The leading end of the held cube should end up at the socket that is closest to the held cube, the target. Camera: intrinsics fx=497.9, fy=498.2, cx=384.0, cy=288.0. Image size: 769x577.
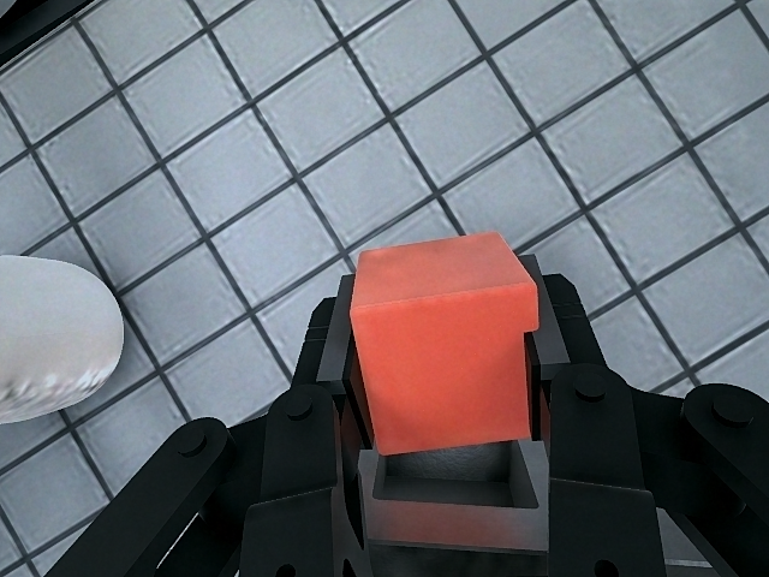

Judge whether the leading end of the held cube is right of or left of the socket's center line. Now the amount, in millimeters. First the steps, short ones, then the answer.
Leading end at (451, 399), socket at (451, 457)
Gap along the axis ≈ 15.9 mm
Pushed straight in, it lands at (448, 457)
Its miss has a component of 2.4 px left
Scale that way ≈ 4.03 px/mm
Offset = 2.4 / 4.03 = 0.6 mm
Answer: left, 0.6 mm
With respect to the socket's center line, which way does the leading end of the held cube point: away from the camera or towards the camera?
away
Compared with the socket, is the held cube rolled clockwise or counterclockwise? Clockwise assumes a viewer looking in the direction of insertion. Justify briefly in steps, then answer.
Across its leading end, its midline runs from (379, 408) to (523, 390)
Matched to the socket, that would run from (379, 405) to (525, 393)
So it's rolled about 4° counterclockwise
Answer: counterclockwise
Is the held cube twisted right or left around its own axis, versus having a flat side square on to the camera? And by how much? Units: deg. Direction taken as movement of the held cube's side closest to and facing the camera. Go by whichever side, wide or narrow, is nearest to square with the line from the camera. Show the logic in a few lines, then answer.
Across its leading end, its midline runs from (379, 408) to (523, 390)
Square to the camera, that would run from (379, 406) to (524, 392)
So it's rolled about 2° right
Answer: right, 2 degrees
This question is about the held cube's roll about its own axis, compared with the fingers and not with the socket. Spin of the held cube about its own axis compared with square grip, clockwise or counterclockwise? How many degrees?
counterclockwise, 6 degrees
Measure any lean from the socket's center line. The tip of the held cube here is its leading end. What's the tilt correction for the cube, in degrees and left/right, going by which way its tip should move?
8° left
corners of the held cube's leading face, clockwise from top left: (380, 370), (507, 353), (545, 438), (378, 459)
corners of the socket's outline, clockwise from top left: (385, 418), (512, 424), (540, 509), (371, 499)
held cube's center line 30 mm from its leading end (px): (436, 287)
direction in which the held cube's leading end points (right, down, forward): [0.16, 0.91, 0.39]
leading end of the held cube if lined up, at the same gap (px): (453, 399)
